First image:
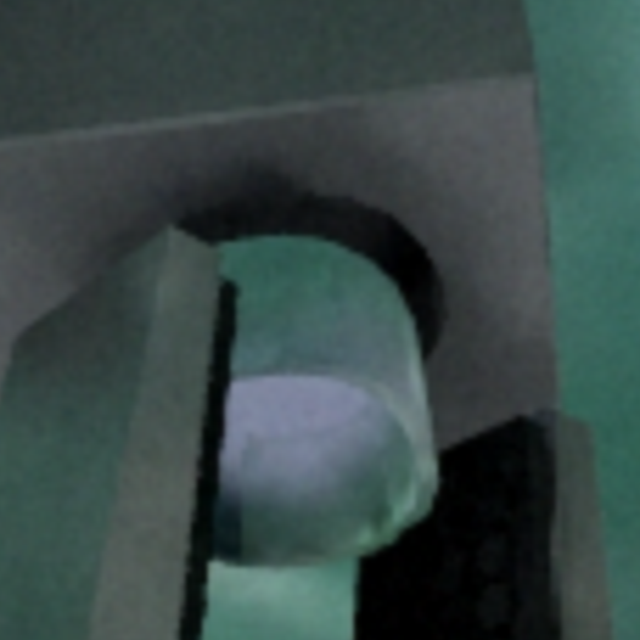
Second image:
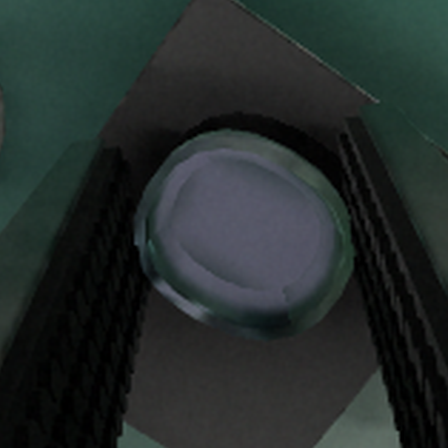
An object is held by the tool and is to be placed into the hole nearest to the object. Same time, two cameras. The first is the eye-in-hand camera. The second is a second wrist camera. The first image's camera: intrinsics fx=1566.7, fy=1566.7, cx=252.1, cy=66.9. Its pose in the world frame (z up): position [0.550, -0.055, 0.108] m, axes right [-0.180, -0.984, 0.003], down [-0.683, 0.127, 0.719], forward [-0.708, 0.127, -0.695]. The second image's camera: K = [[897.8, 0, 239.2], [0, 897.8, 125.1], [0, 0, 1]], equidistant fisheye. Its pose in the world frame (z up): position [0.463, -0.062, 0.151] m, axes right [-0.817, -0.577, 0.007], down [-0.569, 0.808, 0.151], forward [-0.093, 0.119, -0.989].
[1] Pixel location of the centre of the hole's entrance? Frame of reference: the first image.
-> [293, 304]

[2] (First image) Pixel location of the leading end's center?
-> [275, 340]

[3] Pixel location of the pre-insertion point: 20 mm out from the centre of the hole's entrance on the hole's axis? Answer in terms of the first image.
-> [299, 522]

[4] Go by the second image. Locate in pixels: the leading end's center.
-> [246, 222]

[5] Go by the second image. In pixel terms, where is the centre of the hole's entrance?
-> [257, 210]

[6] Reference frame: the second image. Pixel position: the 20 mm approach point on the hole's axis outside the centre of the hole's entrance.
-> [262, 252]

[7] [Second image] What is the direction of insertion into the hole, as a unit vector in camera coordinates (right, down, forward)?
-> [-0.01, -0.15, 0.99]

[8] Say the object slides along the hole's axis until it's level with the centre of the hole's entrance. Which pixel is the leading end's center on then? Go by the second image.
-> [246, 214]

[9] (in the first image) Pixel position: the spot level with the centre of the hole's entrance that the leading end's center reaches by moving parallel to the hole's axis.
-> [275, 299]

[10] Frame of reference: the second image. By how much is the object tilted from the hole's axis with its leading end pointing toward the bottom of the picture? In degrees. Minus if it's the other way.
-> 5

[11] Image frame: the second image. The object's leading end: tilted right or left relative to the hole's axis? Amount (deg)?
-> Right, 2 degrees

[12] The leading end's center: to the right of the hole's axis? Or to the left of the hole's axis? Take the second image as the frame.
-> Left

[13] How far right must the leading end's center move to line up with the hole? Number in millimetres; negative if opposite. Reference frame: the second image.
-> 1.6
